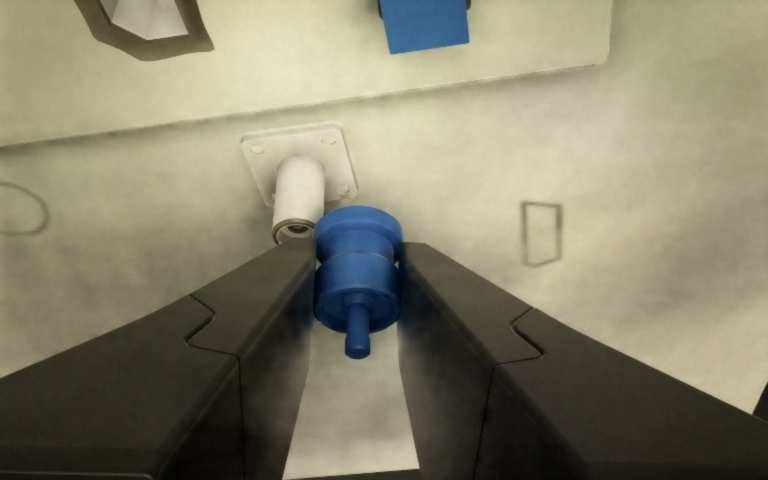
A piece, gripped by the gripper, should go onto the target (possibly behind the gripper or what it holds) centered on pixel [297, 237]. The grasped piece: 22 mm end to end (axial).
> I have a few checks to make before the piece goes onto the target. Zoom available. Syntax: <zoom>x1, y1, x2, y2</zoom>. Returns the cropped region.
<zoom>190, 100, 490, 400</zoom>
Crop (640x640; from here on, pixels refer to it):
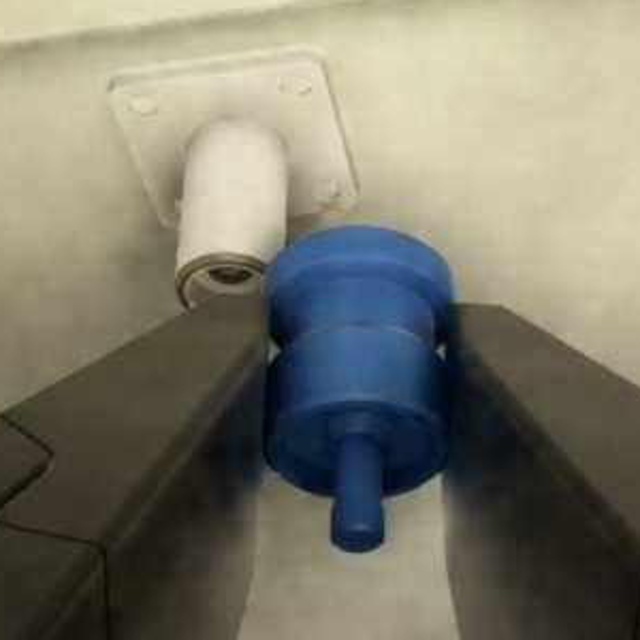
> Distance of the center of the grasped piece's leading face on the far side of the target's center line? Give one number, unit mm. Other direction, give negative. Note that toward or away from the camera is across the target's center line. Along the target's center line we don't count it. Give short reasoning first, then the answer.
Leading end at (358, 284), target at (228, 293)
Gap along the axis ≈ 1.4 mm
Pushed straight on, it lands at (358, 270)
Its miss has a component of 27.3 px toward the camera
Scale that way ≈ 8.27 px/mm
Offset = 27.3 / 8.27 = 3.3 mm
=> -3.3
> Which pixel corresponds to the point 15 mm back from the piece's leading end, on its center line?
(357, 451)
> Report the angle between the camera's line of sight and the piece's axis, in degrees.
51
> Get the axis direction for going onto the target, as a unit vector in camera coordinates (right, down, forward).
[-0.02, -0.78, 0.62]
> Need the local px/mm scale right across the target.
13.1
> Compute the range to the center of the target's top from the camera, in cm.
12.9 cm
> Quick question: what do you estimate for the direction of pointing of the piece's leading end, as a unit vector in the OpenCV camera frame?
[-0.02, -0.78, 0.63]
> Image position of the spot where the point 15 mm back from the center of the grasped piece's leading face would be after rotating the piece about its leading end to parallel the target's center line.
(358, 451)
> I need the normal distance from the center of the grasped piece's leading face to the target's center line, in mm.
10.3
